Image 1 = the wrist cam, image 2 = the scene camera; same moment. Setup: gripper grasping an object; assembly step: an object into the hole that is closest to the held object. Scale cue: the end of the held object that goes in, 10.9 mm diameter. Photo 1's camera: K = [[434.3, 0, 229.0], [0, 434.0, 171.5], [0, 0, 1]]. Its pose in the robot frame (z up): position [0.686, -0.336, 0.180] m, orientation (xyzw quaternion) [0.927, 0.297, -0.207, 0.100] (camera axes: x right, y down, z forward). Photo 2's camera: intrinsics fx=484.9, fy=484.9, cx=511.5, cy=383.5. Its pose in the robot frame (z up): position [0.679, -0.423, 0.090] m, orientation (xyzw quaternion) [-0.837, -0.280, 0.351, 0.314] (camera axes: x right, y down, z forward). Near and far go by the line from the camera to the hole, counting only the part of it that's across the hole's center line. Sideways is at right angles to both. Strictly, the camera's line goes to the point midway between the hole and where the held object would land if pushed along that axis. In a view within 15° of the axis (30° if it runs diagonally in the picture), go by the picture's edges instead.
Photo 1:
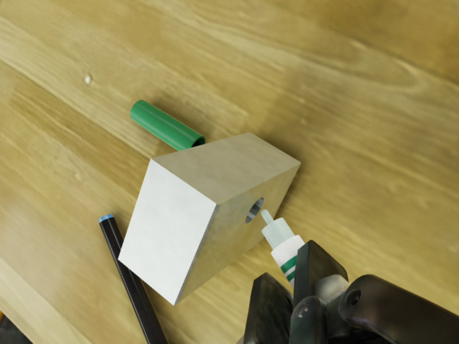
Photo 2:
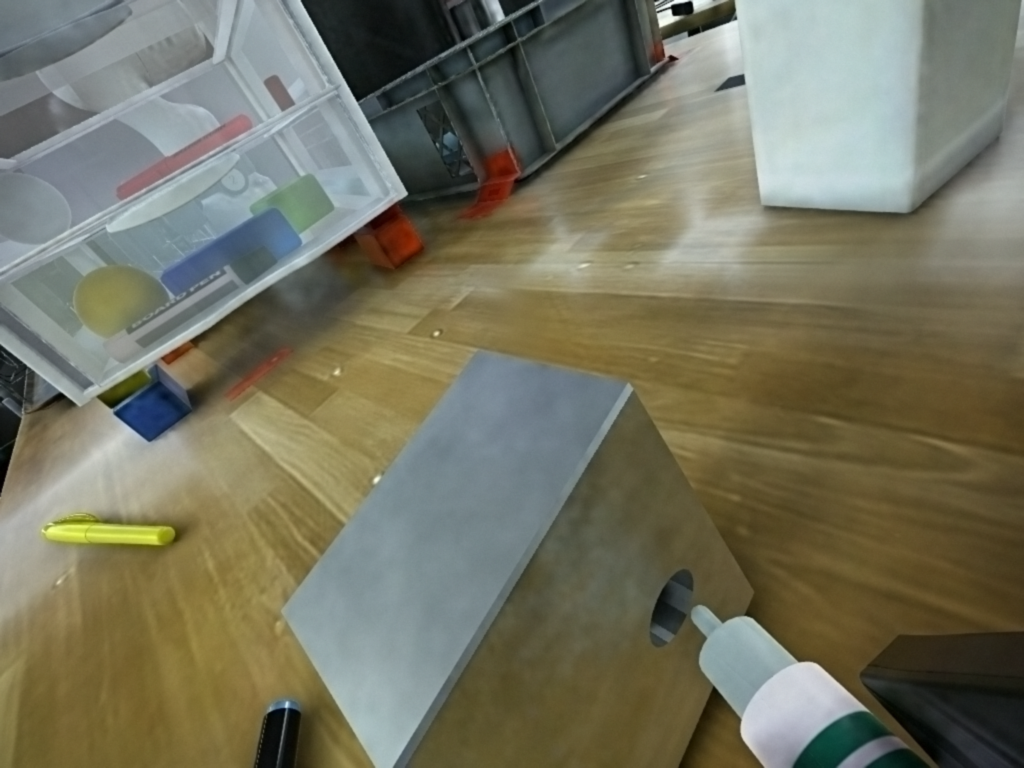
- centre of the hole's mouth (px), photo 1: [254, 210]
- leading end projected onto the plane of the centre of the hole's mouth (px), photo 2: [679, 600]
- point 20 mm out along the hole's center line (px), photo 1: [293, 235]
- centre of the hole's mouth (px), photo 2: [672, 607]
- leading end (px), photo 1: [262, 209]

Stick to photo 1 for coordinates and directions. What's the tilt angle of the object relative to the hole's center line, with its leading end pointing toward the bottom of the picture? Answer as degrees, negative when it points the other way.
-23

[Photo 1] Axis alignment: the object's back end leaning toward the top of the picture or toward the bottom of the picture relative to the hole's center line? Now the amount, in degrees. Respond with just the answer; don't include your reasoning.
down, 23°
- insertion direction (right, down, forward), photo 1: [-0.79, -0.51, 0.35]
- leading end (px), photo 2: [694, 609]
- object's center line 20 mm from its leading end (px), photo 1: [288, 249]
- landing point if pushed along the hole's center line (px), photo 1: [257, 206]
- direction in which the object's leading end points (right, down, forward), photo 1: [-0.50, -0.78, 0.36]
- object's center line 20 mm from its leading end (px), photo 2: [797, 720]
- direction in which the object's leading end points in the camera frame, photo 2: [-0.33, -0.30, 0.90]
